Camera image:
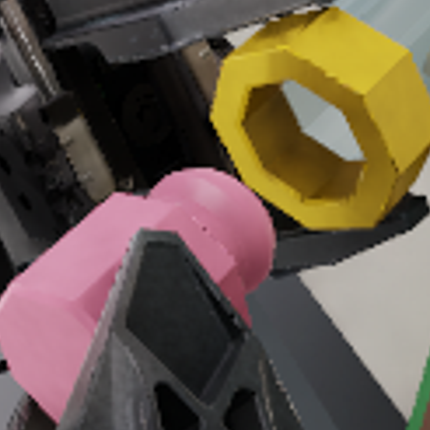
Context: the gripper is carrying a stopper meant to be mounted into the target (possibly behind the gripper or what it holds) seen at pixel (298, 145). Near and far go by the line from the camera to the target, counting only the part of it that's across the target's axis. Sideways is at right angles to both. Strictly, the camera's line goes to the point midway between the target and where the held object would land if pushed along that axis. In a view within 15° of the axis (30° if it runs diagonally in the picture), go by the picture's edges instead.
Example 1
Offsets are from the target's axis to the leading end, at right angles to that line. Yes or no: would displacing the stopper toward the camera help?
No
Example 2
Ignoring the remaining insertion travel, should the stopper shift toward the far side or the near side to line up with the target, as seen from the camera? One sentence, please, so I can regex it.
It should shift toward the far side.
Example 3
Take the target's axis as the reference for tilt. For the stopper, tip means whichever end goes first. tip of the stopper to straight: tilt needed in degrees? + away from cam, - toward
-6°
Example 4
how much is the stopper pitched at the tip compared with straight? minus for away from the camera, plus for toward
-6°
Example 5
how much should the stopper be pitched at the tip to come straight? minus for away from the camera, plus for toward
+6°
